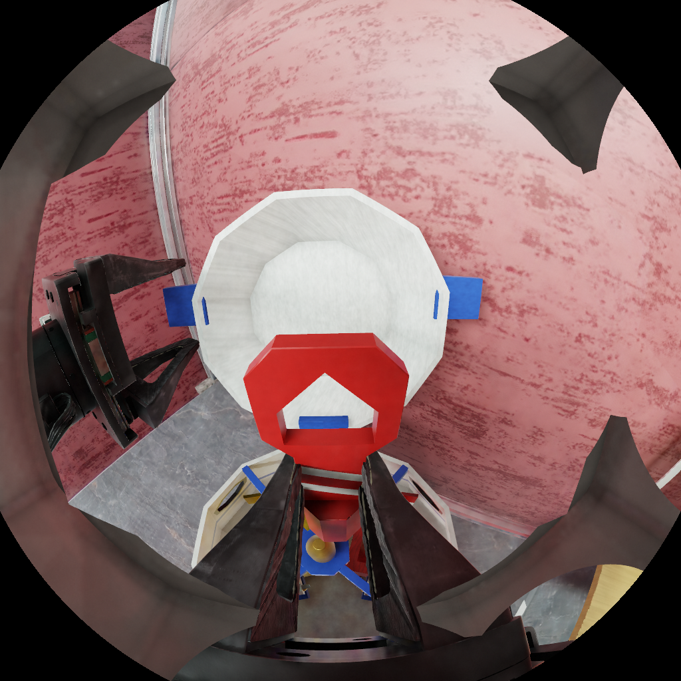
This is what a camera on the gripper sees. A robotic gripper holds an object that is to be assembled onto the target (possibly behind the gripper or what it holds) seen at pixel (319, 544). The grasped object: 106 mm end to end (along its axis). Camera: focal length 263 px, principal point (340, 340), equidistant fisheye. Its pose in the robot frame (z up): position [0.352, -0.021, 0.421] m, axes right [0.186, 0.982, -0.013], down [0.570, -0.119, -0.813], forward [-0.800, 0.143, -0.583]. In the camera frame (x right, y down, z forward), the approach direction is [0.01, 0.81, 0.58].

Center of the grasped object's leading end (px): (334, 519)
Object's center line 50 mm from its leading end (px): (331, 471)
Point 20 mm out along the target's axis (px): (315, 537)
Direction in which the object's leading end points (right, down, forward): [0.01, 0.87, 0.49]
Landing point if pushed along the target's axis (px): (335, 526)
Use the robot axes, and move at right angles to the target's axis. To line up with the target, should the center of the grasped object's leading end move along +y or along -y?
-y
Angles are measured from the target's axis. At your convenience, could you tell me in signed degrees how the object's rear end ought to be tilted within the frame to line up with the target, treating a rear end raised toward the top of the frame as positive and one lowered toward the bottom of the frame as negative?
-6°
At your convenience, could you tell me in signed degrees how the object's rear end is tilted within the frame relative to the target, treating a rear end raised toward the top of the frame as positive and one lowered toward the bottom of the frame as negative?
+6°
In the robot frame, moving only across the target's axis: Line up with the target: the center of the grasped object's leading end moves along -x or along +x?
+x
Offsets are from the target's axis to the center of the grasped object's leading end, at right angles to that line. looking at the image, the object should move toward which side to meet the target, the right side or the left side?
the left side
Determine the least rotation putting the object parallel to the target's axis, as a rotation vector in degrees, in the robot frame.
[1, 6, 0]
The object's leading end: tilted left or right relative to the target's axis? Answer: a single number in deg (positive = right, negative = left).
0
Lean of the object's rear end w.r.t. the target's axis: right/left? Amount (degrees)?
0 deg
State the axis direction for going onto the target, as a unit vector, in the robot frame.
[0.00, 0.00, -1.00]
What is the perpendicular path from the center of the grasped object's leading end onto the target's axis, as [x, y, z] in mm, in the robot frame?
[9.6, -11.0, 0.0]
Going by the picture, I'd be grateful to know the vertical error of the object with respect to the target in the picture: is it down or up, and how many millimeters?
Up, 11 mm
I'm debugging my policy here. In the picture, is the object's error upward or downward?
Upward
